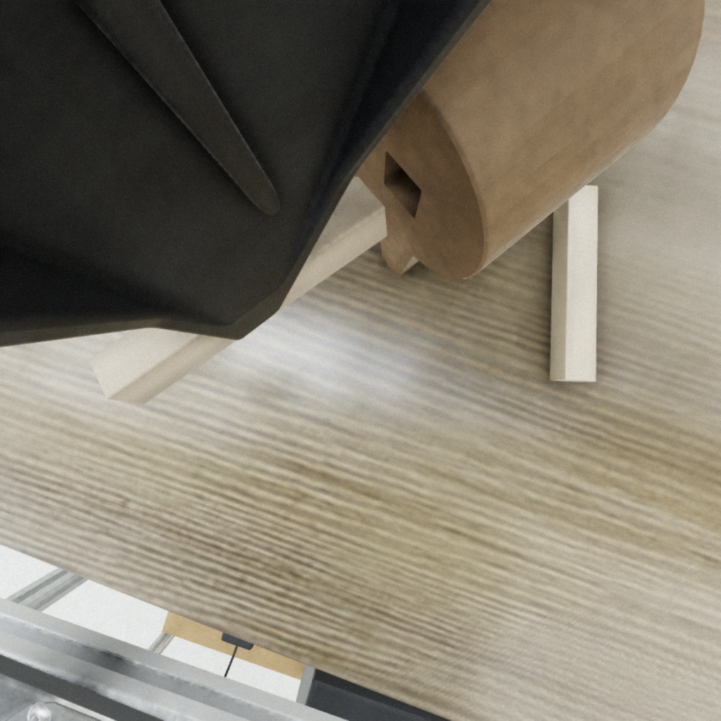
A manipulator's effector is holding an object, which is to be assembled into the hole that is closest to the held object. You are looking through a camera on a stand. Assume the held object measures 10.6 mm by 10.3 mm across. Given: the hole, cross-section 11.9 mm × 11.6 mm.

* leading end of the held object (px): (373, 207)
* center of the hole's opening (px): (401, 187)
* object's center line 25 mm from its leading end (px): (281, 270)
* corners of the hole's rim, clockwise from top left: (385, 149), (421, 191), (414, 219), (383, 183)
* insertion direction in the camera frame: [0.78, -0.63, 0.02]
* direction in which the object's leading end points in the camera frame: [0.82, -0.58, 0.03]
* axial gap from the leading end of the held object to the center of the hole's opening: 7.6 mm
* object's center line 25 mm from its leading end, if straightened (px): (286, 277)
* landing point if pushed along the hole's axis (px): (399, 186)
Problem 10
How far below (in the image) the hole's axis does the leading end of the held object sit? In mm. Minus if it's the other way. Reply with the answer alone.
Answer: -0.4
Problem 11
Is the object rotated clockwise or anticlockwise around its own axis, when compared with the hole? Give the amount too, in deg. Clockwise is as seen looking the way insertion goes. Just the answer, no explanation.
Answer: 11 degrees anticlockwise
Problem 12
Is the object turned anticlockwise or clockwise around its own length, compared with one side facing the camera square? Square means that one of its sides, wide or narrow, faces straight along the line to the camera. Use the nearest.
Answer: anticlockwise
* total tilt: 4 degrees
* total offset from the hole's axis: 0.7 mm
